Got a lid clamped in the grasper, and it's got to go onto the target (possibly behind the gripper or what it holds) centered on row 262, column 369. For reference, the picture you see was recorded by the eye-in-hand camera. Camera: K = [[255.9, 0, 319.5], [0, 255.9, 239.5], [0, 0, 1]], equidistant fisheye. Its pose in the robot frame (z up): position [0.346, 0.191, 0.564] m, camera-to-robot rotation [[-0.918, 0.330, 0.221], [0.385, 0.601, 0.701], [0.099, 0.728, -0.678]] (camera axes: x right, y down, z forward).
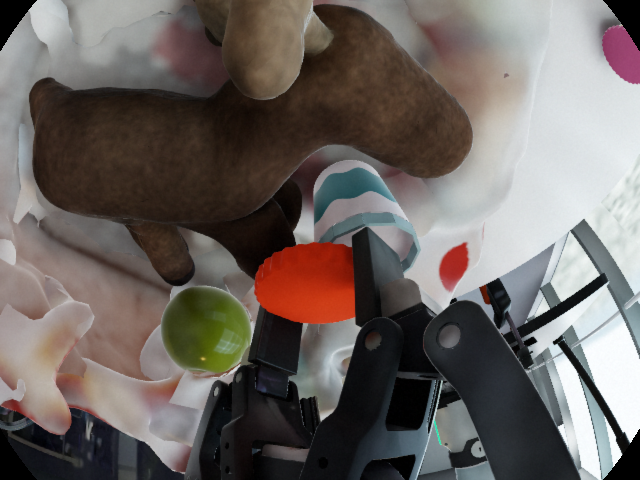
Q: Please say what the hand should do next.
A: Tilt the lid's tail end 4° right, pivoting on its leading end. Shift the lid 22.0 mm right and 1.0 mm to the near side. Then push it straight on.

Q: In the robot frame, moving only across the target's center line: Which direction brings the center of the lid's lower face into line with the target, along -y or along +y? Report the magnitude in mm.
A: +y, 3.6 mm

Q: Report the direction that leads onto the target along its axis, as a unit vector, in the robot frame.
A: [0.00, 0.00, -1.00]

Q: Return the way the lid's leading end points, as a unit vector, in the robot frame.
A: [-0.07, 0.01, -1.00]
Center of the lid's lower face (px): (319, 282)
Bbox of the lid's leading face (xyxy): [256, 240, 381, 310]
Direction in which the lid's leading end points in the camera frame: [-0.03, -0.74, 0.67]
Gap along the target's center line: 4.4 mm
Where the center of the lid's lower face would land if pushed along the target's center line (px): (318, 273)
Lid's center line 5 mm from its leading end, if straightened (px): (320, 292)
